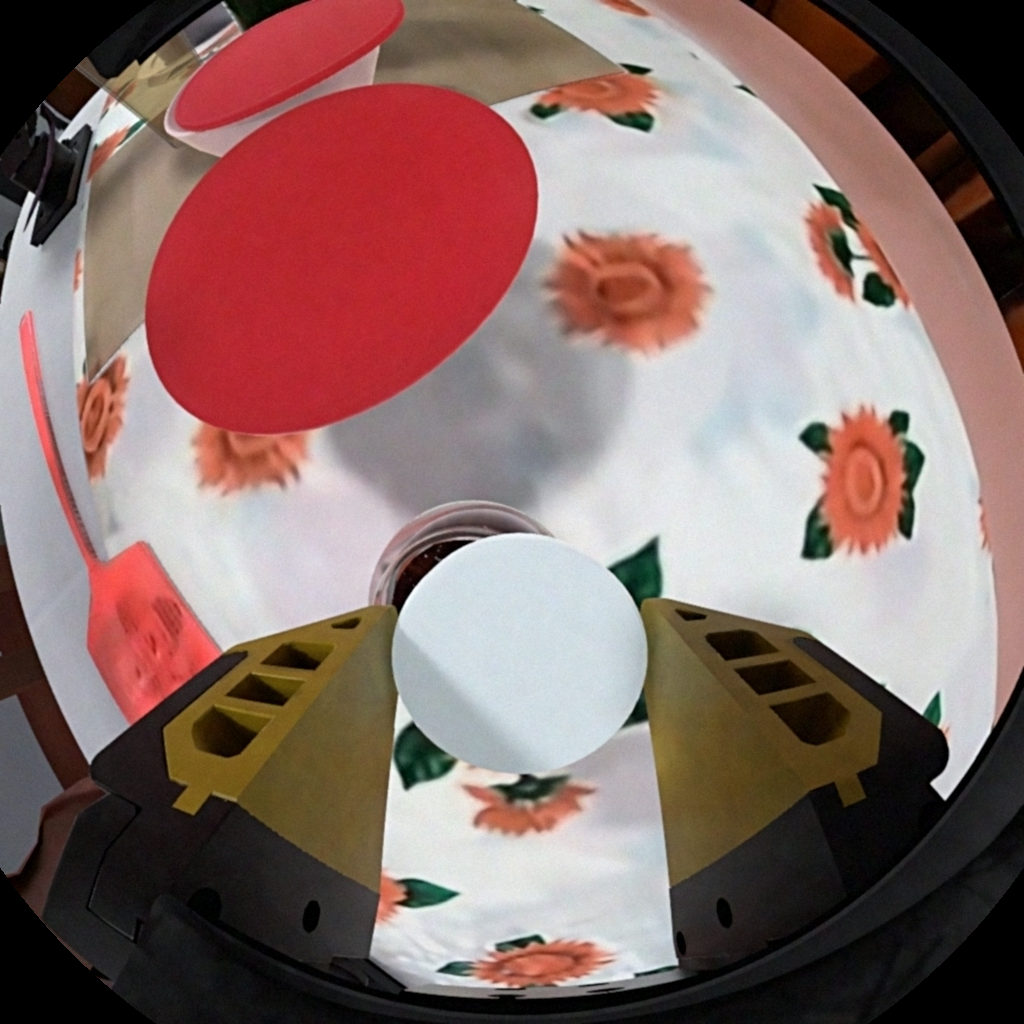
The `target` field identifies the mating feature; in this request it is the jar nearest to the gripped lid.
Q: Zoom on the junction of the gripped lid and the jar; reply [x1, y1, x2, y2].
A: [270, 450, 710, 890]
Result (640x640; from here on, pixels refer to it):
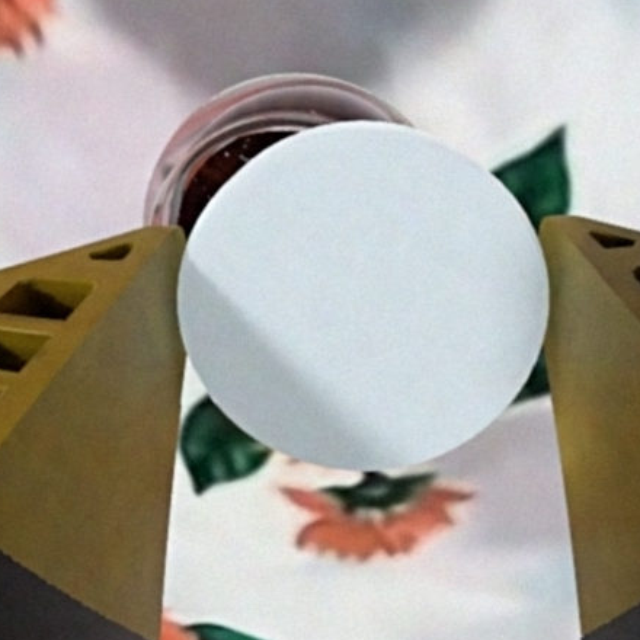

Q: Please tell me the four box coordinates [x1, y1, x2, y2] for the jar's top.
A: [146, 117, 427, 388]

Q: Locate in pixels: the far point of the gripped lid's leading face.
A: (327, 437)

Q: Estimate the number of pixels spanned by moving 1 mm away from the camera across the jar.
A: 5.3

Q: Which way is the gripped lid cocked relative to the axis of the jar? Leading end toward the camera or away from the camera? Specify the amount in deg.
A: away, 1°

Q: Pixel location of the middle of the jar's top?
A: (282, 261)

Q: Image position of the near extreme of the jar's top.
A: (312, 120)

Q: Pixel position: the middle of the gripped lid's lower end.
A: (363, 294)

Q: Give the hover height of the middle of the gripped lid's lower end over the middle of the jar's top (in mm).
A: 9.7 mm
